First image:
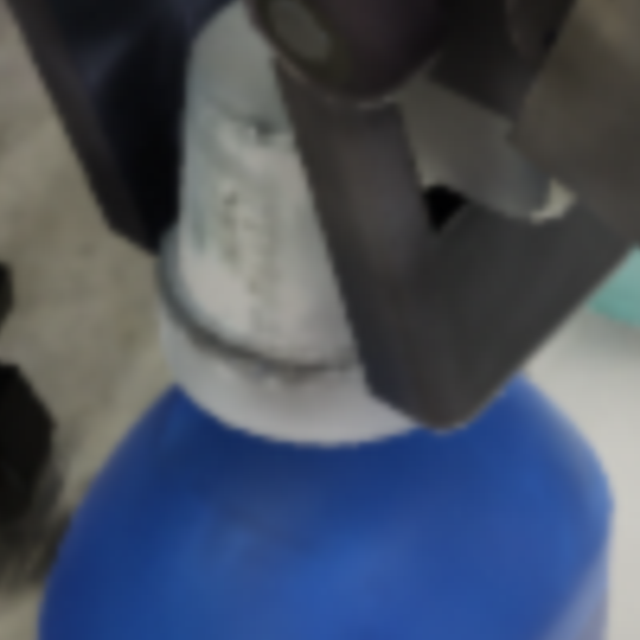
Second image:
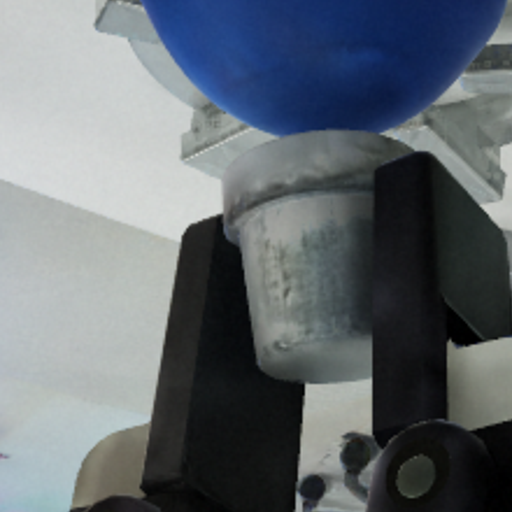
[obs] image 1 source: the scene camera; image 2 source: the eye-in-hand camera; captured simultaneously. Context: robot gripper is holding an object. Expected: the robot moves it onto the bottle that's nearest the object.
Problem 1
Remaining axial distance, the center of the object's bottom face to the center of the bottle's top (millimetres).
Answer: 7.0 mm
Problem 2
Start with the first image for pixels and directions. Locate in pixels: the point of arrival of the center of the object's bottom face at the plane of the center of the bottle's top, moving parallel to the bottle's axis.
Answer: [330, 388]
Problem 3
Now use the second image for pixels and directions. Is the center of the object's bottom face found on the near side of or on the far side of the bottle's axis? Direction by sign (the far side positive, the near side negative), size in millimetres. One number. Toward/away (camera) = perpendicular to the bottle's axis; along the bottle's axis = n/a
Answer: 2.9
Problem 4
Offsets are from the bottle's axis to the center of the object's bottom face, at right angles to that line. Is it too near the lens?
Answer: No
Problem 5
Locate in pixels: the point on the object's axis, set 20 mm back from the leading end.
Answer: [335, 327]
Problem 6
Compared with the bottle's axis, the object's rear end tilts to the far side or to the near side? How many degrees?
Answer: 0 degrees
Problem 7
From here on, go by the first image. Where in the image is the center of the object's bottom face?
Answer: [332, 328]
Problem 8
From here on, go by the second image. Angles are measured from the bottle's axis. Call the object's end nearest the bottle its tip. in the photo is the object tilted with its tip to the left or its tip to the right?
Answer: left
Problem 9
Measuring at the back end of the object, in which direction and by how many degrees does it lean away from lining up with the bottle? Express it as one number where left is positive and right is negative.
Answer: -9°
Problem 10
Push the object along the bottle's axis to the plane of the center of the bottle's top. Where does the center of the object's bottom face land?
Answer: [327, 126]
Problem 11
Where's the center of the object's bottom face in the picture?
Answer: [323, 176]
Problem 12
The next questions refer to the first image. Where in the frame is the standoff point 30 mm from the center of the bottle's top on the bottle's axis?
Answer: [311, 164]
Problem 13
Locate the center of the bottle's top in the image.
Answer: [306, 446]
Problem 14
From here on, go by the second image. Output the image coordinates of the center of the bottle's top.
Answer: [288, 112]
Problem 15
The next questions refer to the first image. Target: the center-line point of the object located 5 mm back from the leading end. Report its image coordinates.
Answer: [331, 276]
